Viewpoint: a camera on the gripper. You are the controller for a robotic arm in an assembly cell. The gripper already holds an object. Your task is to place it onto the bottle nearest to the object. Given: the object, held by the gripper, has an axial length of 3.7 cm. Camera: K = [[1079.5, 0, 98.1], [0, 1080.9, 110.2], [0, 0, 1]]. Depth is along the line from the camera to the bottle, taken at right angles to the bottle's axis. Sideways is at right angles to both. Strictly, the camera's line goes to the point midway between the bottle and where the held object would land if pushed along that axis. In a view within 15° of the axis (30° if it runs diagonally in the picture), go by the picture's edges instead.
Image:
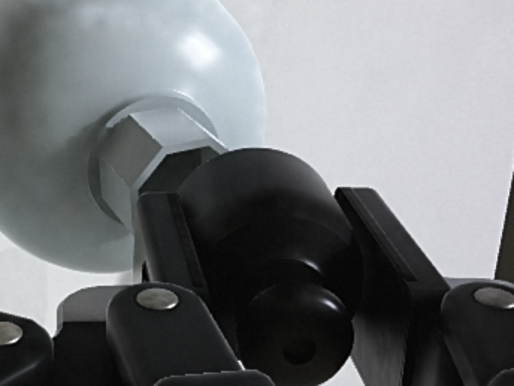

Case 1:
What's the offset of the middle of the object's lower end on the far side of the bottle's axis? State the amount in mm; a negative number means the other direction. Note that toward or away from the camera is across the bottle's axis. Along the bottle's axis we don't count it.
5

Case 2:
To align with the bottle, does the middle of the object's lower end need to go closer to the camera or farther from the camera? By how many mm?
closer, 5 mm

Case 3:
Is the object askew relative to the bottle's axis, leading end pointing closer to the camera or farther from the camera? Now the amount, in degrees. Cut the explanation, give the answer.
farther, 10 degrees

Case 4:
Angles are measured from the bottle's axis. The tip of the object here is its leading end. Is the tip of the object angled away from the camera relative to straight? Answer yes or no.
yes

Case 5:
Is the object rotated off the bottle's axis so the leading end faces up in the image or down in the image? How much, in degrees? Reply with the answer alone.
up, 12 degrees

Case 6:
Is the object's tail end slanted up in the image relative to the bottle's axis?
no

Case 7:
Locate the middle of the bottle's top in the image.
(189, 199)

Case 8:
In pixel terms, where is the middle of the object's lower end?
(249, 222)

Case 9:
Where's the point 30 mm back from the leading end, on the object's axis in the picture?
(288, 322)

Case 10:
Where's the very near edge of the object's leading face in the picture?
(195, 164)

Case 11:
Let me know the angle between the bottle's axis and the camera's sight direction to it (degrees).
34 degrees

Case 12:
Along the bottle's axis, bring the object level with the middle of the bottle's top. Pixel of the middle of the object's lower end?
(225, 200)

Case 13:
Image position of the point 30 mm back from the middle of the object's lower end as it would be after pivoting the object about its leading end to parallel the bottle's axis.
(345, 315)
